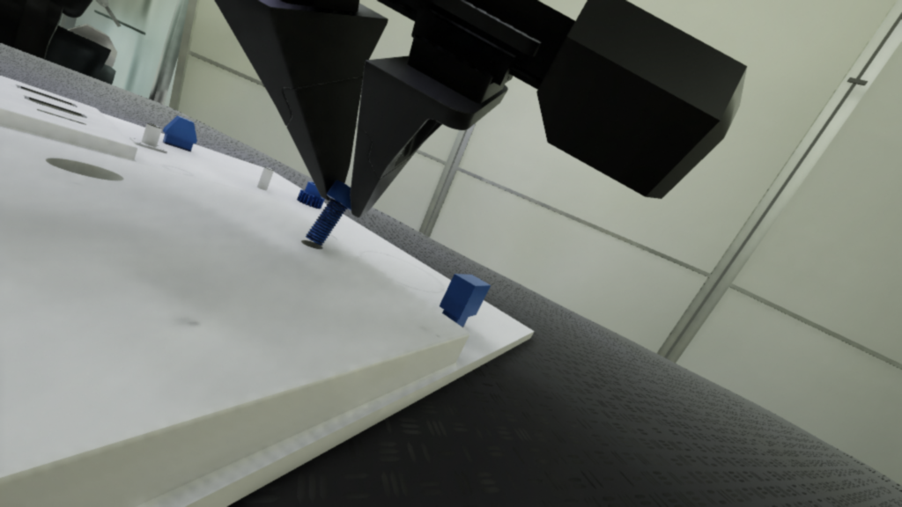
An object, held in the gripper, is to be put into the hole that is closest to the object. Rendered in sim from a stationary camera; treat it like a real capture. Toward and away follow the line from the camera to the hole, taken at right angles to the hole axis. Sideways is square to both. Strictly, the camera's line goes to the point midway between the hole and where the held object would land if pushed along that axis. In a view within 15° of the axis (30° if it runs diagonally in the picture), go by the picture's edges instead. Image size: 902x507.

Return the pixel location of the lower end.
(313, 240)
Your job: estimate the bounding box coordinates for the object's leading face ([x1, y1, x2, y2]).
[304, 235, 322, 246]
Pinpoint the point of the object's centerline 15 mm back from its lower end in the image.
(333, 212)
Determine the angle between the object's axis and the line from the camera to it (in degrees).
85°
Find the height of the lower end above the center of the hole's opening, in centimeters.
0.17 cm
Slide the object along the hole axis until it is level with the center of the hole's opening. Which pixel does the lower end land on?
(312, 244)
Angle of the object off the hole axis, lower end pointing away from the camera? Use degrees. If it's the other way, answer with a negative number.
-10
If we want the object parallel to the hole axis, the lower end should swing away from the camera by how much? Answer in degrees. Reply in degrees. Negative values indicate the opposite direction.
10
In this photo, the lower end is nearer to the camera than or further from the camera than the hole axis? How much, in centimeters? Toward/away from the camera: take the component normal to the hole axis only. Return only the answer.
0.00 cm
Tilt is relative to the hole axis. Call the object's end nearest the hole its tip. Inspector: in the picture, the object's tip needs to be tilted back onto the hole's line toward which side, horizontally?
Right
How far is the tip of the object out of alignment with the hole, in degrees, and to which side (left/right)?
12 degrees, left
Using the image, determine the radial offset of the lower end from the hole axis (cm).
0.01 cm
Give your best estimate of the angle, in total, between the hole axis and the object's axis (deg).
15°
